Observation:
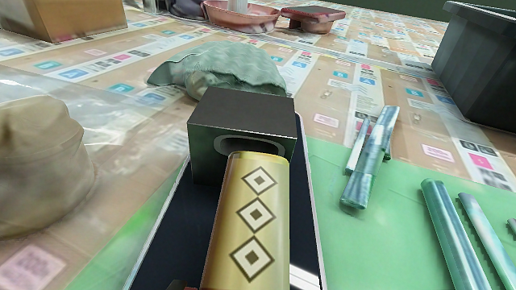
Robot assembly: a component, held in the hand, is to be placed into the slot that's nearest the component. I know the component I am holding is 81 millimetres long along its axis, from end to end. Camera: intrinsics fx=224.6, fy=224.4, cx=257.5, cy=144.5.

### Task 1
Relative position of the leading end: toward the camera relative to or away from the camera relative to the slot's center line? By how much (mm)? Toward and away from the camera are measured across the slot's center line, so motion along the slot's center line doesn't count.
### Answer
6 mm toward
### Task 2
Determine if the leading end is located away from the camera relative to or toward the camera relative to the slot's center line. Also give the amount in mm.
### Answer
6 mm toward
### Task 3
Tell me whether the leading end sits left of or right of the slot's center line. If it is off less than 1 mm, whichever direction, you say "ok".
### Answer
Right
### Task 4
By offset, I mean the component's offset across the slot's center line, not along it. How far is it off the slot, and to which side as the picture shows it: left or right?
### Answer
5 mm to the right
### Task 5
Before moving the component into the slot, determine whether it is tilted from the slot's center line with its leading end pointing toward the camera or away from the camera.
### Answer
Toward
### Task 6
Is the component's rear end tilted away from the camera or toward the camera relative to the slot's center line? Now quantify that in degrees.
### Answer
10° away
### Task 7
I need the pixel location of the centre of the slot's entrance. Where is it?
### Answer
(249, 148)
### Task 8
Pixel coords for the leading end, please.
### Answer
(259, 158)
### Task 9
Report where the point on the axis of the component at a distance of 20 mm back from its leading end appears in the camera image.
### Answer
(254, 204)
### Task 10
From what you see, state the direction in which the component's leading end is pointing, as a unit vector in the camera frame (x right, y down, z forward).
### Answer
[0.09, -0.75, 0.65]
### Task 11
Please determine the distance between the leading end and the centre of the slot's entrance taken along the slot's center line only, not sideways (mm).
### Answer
12
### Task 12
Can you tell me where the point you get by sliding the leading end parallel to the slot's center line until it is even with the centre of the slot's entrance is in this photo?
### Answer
(261, 140)
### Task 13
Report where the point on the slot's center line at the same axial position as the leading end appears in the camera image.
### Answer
(246, 167)
